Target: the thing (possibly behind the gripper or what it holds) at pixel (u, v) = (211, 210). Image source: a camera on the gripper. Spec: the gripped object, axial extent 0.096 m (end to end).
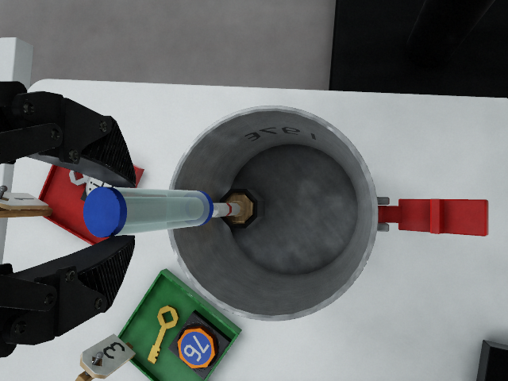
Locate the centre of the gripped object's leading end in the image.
[198, 208]
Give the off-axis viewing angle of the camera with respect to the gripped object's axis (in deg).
33
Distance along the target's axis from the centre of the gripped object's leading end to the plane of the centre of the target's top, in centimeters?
1.42 cm
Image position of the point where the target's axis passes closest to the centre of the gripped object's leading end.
[205, 210]
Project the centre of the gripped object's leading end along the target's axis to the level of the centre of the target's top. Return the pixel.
[205, 207]
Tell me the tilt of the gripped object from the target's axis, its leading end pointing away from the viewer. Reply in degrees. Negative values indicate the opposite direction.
-11
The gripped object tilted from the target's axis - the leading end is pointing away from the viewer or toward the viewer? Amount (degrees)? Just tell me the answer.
11 degrees toward
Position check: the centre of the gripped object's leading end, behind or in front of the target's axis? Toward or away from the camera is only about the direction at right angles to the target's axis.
behind
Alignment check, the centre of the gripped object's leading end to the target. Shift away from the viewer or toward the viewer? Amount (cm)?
0.59 cm toward
